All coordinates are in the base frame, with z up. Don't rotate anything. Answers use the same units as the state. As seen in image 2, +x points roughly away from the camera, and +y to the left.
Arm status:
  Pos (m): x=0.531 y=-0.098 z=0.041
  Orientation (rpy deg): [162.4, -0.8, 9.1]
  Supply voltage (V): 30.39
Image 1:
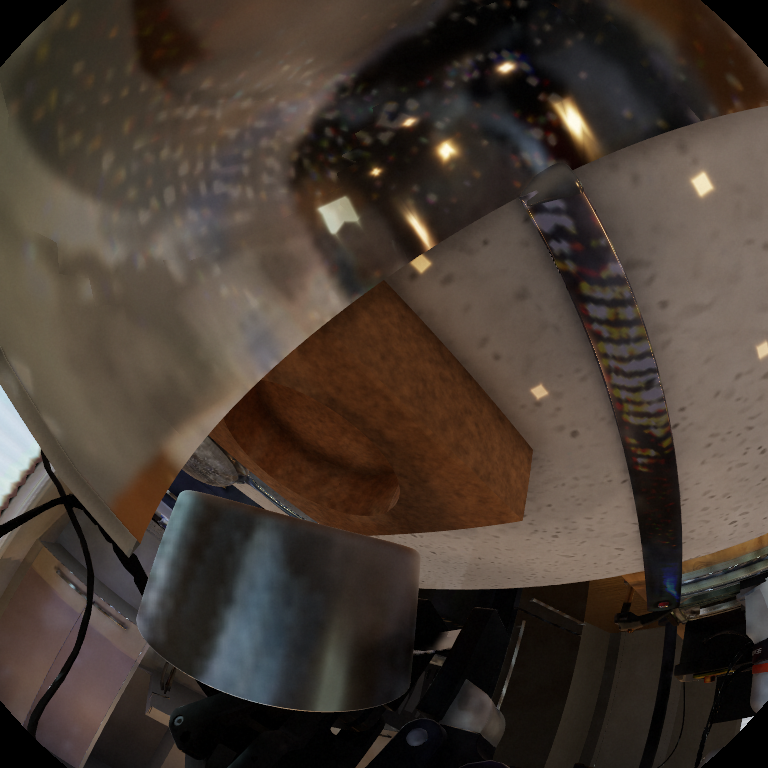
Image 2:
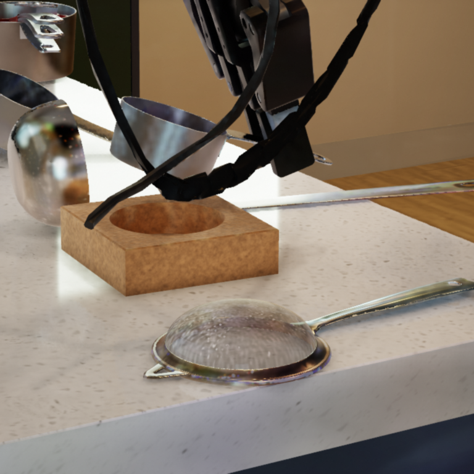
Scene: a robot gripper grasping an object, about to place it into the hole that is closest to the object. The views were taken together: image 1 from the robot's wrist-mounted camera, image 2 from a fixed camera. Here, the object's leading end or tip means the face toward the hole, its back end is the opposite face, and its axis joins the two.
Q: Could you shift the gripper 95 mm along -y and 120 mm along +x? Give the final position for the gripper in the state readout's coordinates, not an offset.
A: x=0.651 y=-0.193 z=0.041
